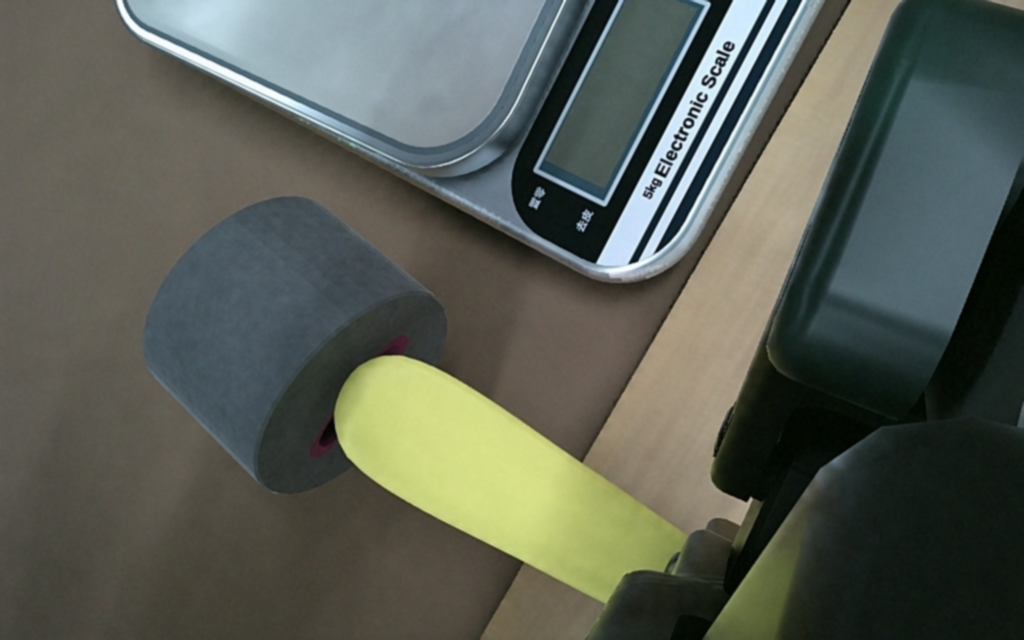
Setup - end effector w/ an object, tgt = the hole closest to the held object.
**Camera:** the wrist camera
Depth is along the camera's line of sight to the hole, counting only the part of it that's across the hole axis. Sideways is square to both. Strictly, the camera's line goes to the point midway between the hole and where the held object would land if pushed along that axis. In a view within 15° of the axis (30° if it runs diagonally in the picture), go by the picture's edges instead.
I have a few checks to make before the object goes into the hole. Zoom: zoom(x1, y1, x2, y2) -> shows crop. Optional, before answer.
zoom(100, 20, 720, 640)
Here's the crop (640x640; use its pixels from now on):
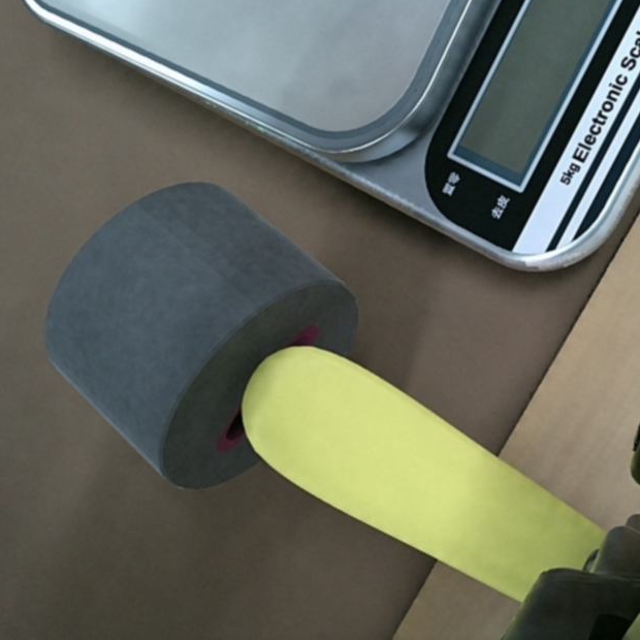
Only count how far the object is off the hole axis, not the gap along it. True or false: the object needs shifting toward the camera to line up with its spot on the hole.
False
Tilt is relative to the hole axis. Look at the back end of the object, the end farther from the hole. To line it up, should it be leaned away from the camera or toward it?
Away
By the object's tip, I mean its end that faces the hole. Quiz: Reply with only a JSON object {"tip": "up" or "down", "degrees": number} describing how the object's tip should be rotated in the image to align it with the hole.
{"tip": "up", "degrees": 9}
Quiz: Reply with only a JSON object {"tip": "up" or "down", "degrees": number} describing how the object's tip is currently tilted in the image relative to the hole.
{"tip": "down", "degrees": 9}
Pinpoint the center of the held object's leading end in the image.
(251, 379)
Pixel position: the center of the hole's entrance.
(267, 388)
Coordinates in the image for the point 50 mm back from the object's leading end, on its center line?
(480, 518)
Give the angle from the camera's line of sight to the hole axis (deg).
64°
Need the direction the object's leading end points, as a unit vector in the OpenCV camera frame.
[-0.81, -0.42, 0.41]
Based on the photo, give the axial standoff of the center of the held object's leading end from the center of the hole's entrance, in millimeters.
3.1 mm
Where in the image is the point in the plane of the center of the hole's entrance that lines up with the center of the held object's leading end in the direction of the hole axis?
(240, 369)
